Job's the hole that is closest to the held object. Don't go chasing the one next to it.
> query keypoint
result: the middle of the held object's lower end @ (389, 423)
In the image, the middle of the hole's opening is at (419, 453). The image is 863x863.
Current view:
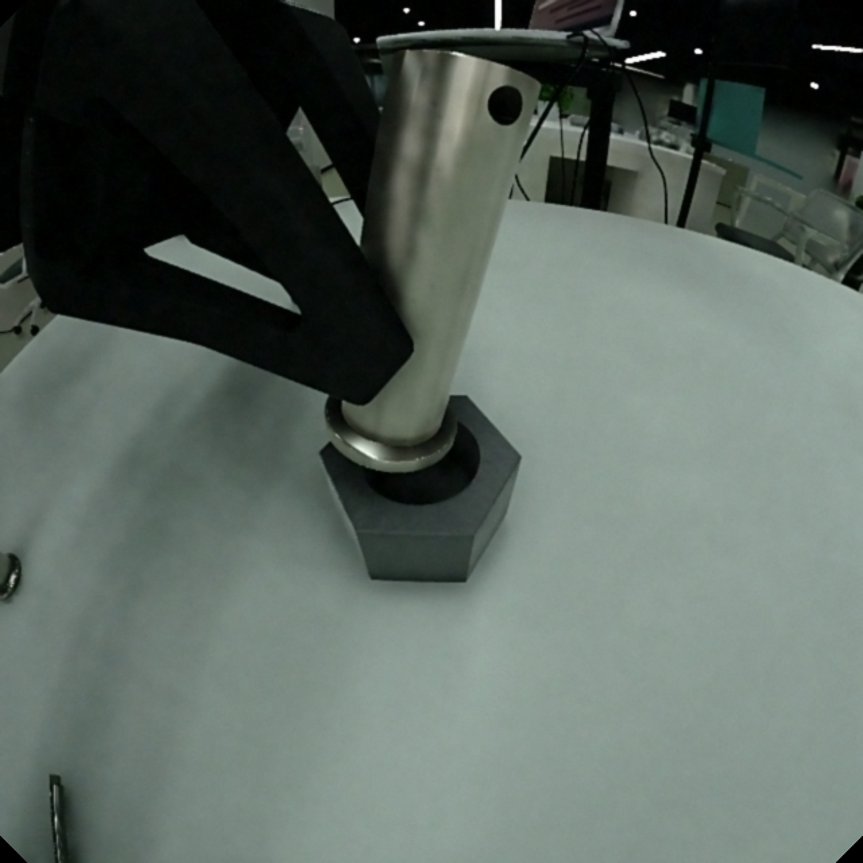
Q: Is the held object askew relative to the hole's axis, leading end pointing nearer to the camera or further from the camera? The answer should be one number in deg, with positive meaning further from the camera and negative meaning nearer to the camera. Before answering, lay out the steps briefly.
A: If it were straight, the held object would be seen about 45° from end-on
It's seen about 48° from end-on
Its rear end leans 48 - 45 = 3° further from the camera, so its leading end points nearer to the camera
Answer: -3

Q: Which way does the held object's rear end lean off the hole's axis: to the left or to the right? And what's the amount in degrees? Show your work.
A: Leading end at (389, 423)
50 mm back along its center line: (445, 157)
If it were straight, that would be at (368, 154)
The difference has a component of 78.3 px to the right
At about 7.53 px/mm, that's 78.3 / 7.53 = 10.4 mm
Its rear end leans asin(10.4 / 50) = 12° that way, so its leading end points to the left
Answer: Right, 12°

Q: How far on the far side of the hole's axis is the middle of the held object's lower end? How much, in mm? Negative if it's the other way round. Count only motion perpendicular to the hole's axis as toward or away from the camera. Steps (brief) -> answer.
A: Leading end at (389, 423), hole at (419, 453)
Gap along the axis ≈ 10.3 mm
Pushed straight in, it lands at (393, 456)
Its miss has a component of 1.5 px nearer to the camera
Scale that way ≈ 3.52 px/mm
Offset = 1.5 / 3.52 = 0.4 mm
Answer: -0.4

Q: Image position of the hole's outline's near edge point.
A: (424, 504)

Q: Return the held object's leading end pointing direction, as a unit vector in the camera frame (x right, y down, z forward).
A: [-0.20, 0.71, 0.67]

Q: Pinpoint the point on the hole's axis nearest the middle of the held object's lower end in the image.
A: (417, 419)
